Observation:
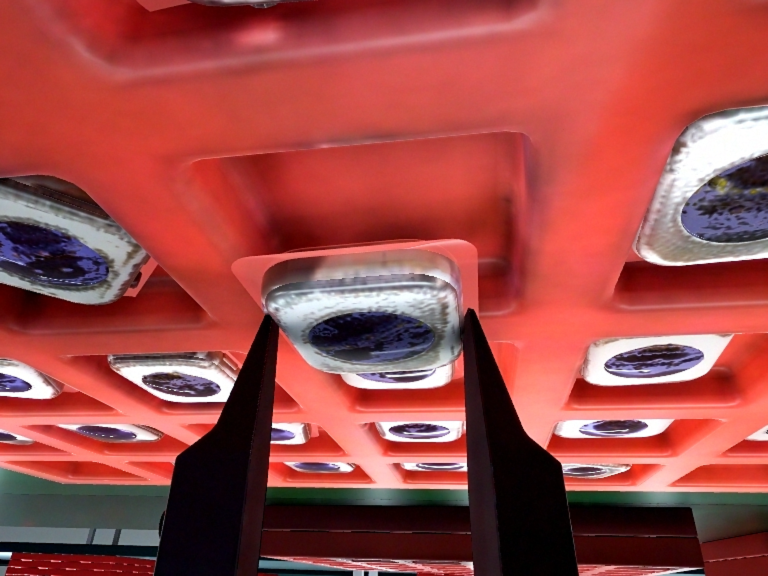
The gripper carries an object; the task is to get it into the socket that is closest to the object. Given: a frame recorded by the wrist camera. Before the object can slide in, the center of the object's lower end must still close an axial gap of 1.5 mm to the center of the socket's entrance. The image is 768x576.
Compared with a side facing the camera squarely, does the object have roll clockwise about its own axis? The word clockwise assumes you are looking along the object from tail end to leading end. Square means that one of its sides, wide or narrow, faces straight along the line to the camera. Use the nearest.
no

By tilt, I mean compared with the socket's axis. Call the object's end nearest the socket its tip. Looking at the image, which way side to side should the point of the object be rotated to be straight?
Right

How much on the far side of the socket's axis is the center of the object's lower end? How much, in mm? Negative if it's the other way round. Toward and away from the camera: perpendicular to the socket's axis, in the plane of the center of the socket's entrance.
+15
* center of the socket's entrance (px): x=381, y=253
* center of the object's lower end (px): x=372, y=297
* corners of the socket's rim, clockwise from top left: x=166, y=163, x=550, y=126, x=525, y=314, x=286, y=324
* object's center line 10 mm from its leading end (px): x=372, y=340
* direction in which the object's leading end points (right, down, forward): [0.00, -0.87, 0.49]
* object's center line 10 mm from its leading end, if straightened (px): x=370, y=340
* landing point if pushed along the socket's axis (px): x=372, y=291
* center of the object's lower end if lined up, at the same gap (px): x=380, y=260
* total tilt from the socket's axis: 2°
